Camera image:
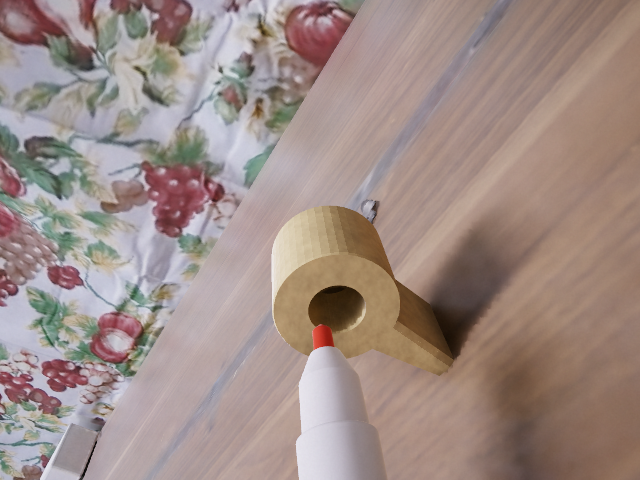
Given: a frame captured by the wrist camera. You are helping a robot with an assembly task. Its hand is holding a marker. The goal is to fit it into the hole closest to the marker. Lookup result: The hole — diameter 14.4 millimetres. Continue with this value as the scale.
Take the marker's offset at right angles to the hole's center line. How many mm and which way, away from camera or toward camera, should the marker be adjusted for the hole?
3.8 mm away from the camera.

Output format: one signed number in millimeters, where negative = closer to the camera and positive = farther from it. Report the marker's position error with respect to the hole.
-3.8

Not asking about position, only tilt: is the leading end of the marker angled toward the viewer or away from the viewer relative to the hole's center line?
toward

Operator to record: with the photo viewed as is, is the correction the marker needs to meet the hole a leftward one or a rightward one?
Rightward

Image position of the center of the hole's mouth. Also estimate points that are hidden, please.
(337, 310)

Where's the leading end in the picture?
(320, 323)

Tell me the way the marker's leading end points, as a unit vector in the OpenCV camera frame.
[-0.12, -0.73, 0.67]

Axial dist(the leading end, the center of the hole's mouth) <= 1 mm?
no

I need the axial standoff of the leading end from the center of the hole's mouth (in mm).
9.6 mm

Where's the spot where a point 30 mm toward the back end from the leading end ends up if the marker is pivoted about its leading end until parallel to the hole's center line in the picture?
(333, 421)

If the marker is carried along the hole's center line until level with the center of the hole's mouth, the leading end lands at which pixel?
(317, 300)
